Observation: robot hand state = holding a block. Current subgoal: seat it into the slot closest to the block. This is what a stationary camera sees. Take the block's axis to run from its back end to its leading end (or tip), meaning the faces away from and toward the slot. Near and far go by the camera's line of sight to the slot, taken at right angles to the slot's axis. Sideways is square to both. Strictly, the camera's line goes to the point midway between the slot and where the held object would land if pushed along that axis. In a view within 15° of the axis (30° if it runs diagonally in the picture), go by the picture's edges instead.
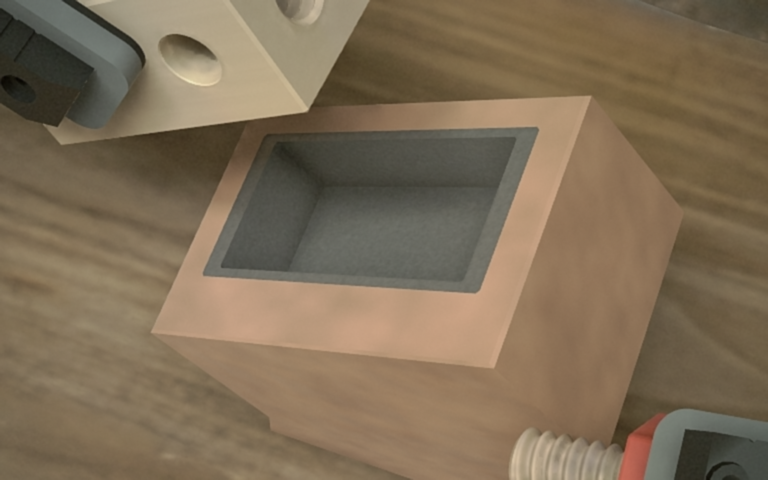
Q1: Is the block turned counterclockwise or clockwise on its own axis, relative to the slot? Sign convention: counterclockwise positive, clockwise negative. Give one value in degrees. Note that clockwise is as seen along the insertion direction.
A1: 5
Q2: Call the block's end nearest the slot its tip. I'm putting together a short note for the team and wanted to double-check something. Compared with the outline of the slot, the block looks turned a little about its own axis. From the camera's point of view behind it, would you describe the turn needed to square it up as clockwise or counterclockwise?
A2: Clockwise
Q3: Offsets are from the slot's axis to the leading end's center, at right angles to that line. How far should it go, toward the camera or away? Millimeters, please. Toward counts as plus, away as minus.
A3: +9.6 mm
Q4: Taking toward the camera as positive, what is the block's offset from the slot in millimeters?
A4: -9.6 mm
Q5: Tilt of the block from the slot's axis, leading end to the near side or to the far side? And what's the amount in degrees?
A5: Near side, 6°
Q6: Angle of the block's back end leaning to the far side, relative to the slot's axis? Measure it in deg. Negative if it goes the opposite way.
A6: 6
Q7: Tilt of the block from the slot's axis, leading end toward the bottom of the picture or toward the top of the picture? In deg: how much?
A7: Down, 9°
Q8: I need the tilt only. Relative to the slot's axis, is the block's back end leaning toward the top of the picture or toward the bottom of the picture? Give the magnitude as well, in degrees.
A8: Up, 9°
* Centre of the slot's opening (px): (361, 205)
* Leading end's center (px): (212, 73)
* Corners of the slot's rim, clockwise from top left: (275, 141), (517, 136), (462, 282), (219, 267)
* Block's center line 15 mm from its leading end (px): (165, 12)
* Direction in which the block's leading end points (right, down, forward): [0.49, 0.65, 0.58]
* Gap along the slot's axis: 39.1 mm
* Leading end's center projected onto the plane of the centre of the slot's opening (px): (335, 187)
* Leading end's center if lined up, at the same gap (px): (237, 89)
